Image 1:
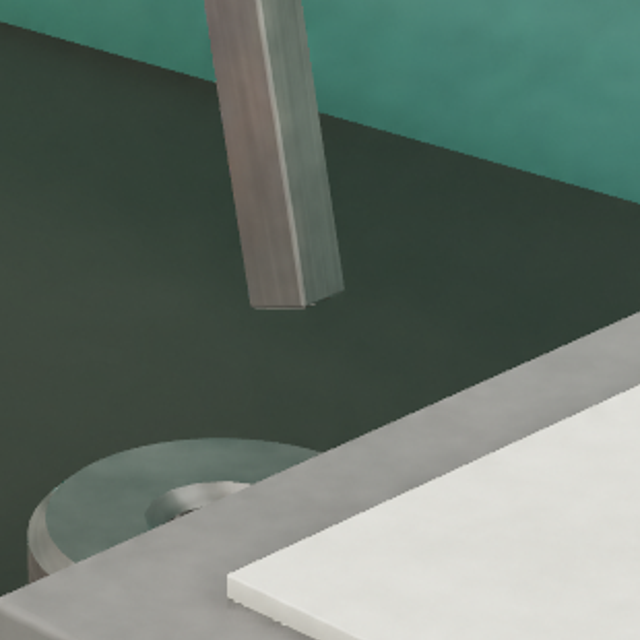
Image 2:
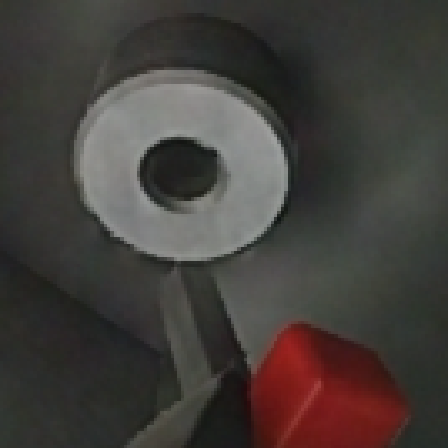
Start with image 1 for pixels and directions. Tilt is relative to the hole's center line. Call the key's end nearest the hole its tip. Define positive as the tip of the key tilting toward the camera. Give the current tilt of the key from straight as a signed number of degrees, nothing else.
13.1
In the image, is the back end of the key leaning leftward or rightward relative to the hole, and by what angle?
Leftward, 9.4°
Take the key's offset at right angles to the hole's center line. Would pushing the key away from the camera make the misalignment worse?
Yes
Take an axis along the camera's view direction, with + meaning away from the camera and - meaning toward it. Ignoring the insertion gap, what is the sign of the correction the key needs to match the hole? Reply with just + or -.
-
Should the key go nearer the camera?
Yes
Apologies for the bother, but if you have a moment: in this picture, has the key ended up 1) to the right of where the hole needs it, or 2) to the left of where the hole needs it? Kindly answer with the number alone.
1
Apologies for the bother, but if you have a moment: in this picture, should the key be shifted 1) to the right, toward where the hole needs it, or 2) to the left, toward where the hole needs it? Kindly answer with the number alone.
2
